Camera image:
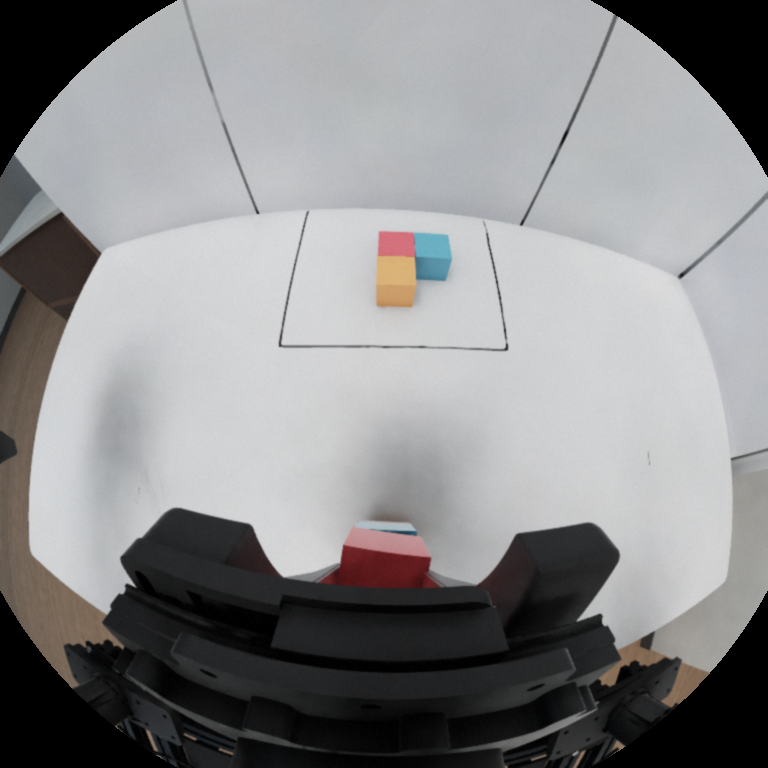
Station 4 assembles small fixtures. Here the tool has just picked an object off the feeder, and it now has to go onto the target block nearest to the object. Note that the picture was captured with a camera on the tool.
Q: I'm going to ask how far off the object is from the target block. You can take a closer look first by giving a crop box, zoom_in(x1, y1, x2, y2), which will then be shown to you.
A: zoom_in(330, 490, 450, 610)
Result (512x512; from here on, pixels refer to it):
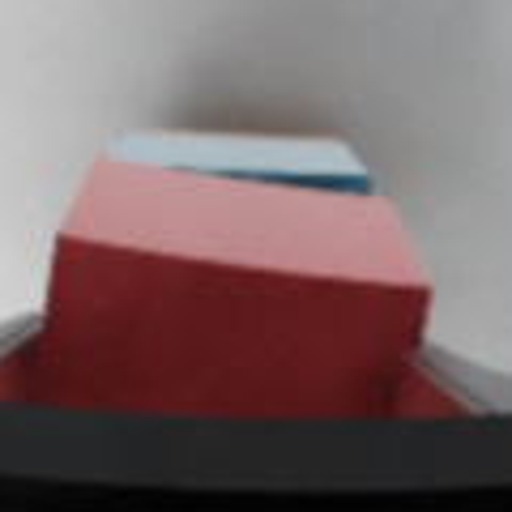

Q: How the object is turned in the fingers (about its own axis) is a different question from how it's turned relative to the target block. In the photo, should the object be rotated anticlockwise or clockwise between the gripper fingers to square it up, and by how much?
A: It should be rotated 7° anticlockwise between the fingers.

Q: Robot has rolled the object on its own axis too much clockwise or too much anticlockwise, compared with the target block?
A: clockwise

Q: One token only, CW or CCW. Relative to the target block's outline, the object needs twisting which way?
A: CCW

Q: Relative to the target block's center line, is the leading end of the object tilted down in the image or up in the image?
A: up

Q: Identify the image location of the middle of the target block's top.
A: [230, 295]

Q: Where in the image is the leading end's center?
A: [218, 313]

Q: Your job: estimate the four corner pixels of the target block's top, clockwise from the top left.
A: [102, 160], [372, 174], [356, 419], [88, 407]

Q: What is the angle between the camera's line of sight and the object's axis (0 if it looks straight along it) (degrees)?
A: 20°

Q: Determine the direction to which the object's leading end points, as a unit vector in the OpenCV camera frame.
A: [0.00, 0.25, 0.97]

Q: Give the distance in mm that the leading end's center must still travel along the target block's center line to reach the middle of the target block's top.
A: Unclear when looking along the axis: probably 13 to 34 mm. A side view would help.

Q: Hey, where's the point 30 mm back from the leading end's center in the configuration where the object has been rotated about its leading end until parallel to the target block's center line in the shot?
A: [219, 376]

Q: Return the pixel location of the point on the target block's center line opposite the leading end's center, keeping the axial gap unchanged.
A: [232, 327]

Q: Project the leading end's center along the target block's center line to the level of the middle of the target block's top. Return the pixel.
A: [217, 282]
